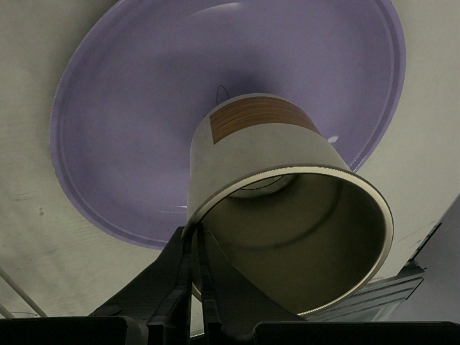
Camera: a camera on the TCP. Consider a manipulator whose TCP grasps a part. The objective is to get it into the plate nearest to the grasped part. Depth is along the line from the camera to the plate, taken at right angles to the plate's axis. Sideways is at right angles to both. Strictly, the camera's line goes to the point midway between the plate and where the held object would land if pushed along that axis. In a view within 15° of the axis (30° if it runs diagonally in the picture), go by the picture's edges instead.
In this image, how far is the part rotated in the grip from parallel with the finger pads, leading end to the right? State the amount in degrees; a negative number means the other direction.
-1.4

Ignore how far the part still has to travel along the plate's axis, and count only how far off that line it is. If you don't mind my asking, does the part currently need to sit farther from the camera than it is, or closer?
farther

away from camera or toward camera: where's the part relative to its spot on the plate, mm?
toward camera, 2.3 mm

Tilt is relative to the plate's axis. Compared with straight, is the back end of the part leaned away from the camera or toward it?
Toward the camera

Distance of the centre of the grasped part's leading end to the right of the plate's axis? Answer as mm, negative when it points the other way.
4.5

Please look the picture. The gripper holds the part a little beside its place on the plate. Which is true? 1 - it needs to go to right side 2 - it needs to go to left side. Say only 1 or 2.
2

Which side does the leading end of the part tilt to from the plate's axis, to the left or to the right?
Right
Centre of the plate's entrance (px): [239, 146]
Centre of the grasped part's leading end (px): [251, 150]
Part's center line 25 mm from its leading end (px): [259, 176]
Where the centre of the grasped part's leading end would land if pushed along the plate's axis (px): [245, 140]
